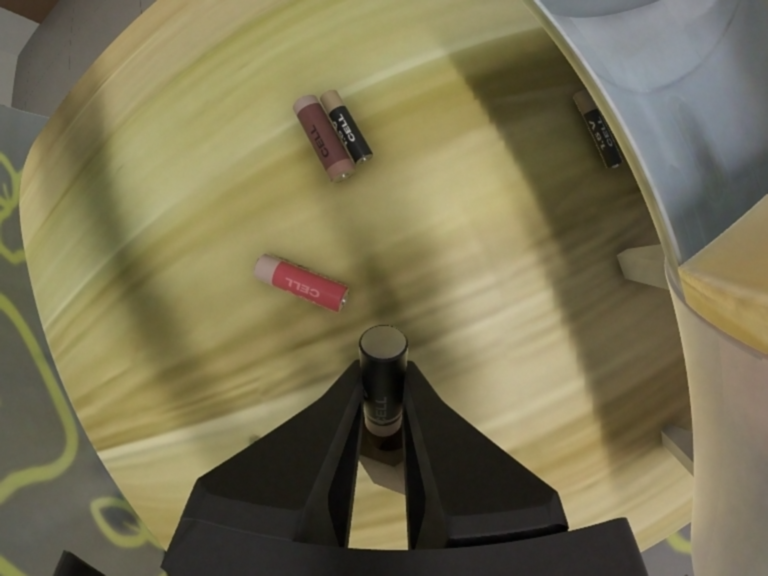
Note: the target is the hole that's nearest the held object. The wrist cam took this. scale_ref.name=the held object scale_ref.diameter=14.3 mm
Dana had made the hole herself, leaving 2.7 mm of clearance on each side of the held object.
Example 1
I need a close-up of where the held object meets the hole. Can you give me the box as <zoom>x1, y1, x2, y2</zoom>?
<zoom>300, 330, 470, 500</zoom>
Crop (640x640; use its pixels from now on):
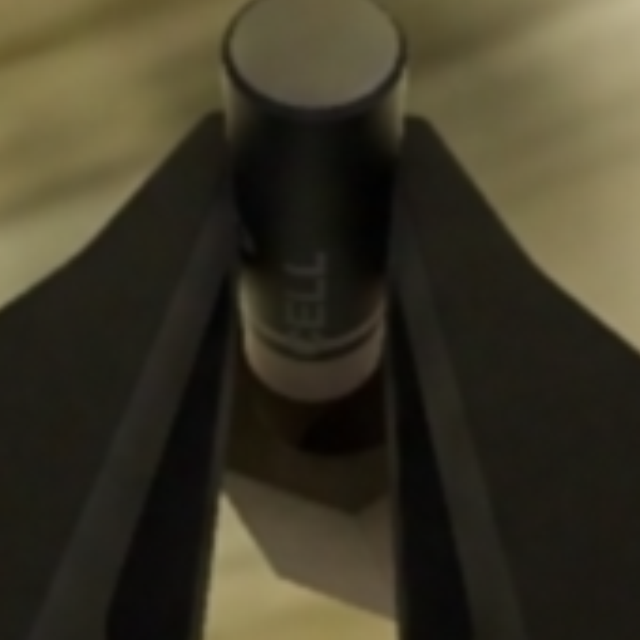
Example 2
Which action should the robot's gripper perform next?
Tilt the held object's rear end 10° to the left and 7° further from the camera, pivoting on its leading end. Shift the held object 3.9 mm nearer to the camera. Then slide it straight in.
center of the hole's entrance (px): (341, 374)
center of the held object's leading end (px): (313, 348)
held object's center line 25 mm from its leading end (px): (314, 223)
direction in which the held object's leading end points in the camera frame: [0.00, 0.77, 0.64]
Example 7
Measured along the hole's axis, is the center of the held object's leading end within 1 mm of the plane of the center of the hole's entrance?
yes
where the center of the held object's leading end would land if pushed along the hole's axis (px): (314, 352)
